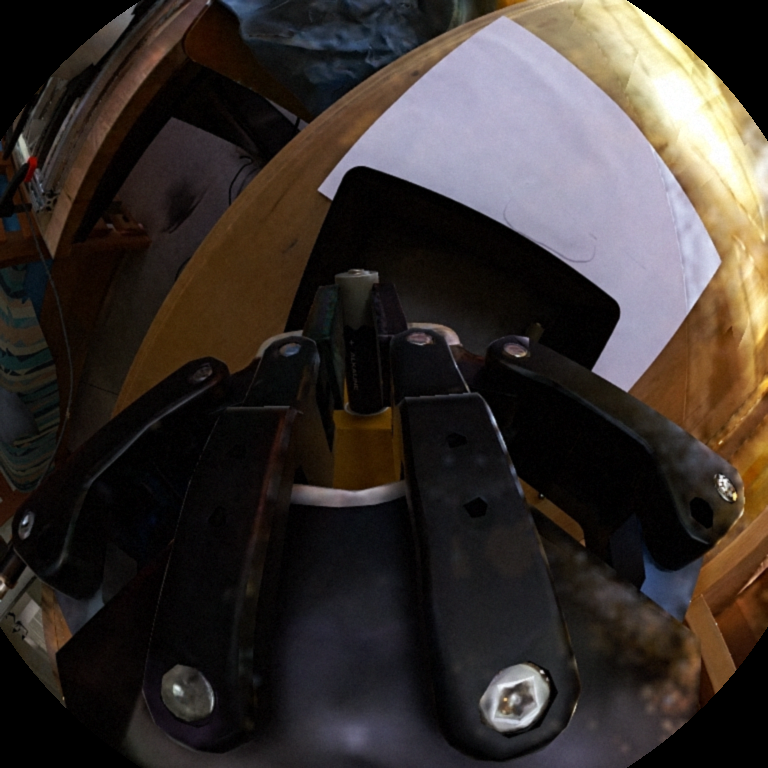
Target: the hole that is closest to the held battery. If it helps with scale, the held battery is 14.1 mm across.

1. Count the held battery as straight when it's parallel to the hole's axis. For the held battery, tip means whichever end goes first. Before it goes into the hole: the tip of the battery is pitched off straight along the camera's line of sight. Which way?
Away from the lens
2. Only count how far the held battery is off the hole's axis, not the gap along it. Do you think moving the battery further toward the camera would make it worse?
Yes
